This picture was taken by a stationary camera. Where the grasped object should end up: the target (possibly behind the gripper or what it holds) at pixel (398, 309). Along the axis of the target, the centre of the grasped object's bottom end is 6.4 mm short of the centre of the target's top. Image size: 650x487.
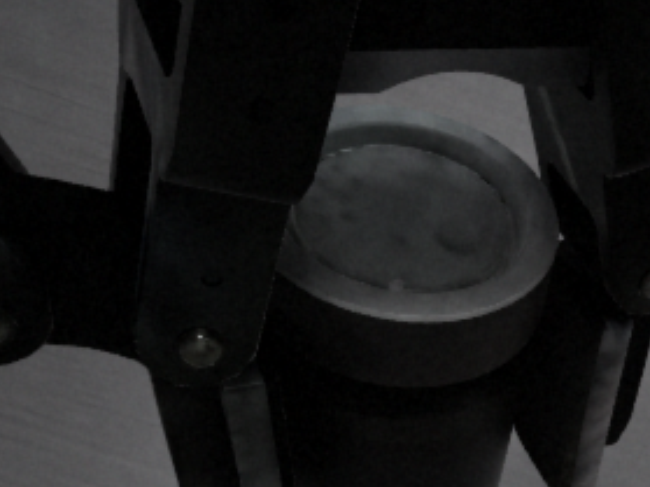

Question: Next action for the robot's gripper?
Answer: It's lined up and straight, so push it straight on.
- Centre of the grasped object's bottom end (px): [401, 276]
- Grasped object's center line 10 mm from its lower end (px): [405, 220]
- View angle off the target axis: 43°
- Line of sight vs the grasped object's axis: 46°
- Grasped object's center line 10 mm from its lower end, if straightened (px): [404, 221]
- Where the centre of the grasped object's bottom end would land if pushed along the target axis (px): [399, 308]
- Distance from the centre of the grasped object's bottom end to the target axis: 0.3 mm
